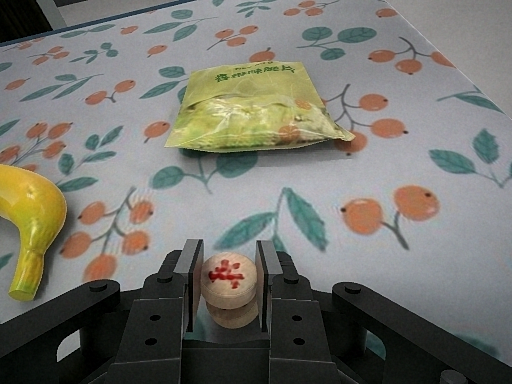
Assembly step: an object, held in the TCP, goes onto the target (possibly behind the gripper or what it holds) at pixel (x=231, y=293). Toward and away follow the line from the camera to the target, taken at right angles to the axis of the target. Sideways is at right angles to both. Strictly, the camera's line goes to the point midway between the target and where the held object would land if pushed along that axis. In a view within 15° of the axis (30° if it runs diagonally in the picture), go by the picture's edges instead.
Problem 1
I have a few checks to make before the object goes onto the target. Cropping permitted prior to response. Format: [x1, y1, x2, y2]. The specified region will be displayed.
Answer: [180, 240, 290, 350]
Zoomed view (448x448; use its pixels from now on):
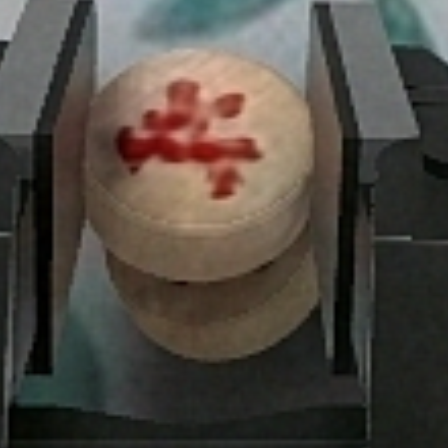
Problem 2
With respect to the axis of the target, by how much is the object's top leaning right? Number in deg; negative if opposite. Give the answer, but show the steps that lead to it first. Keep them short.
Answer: Leading end at x=198, y=190
10 mm back along its center line: x=200, y=125
If it were straight, that would be at x=174, y=139
The difference has a component of 28.8 px right
At about 9.96 px/mm, that's 28.8 / 9.96 = 2.9 mm
Its top leans asin(2.9 / 10) = 17° that way, so its leading end points left
Answer: 17
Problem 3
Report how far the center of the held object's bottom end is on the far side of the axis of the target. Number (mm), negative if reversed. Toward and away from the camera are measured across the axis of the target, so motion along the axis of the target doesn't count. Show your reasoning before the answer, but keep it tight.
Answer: Leading end at x=198, y=190, target at x=209, y=217
Gap along the axis ≈ 6.2 mm
Pushed straight on, it lands at x=212, y=219
Its miss has a component of 2.4 px to the near side
Scale that way ≈ 7.9 px/mm
Offset = 2.4 / 7.9 = 0.3 mm
Answer: -0.3
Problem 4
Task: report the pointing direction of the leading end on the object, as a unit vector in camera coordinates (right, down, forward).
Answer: [-0.06, 0.81, 0.58]
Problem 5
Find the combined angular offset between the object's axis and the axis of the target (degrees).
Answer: 17°
